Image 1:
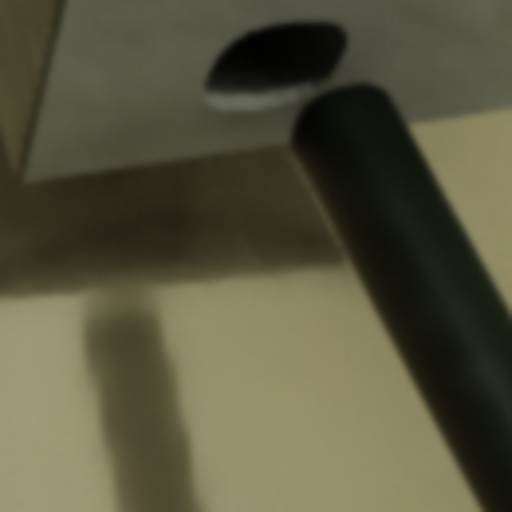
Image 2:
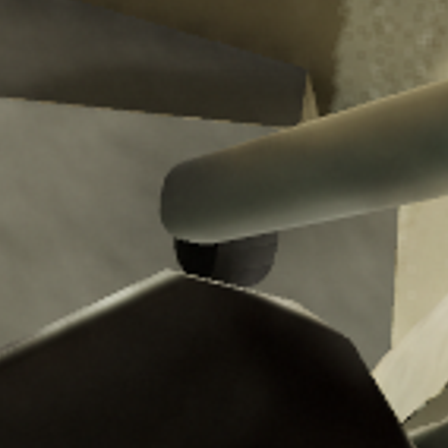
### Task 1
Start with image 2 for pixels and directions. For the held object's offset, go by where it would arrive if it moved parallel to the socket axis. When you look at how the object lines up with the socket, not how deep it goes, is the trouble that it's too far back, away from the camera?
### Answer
No
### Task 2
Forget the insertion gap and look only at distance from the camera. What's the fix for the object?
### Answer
Move it away from the camera.
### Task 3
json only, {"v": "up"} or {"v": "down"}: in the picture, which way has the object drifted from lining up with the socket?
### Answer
{"v": "up"}
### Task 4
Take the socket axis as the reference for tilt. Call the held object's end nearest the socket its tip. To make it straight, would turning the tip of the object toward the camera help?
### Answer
Yes
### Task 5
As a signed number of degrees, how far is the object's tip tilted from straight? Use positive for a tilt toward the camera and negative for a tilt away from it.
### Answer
-6°
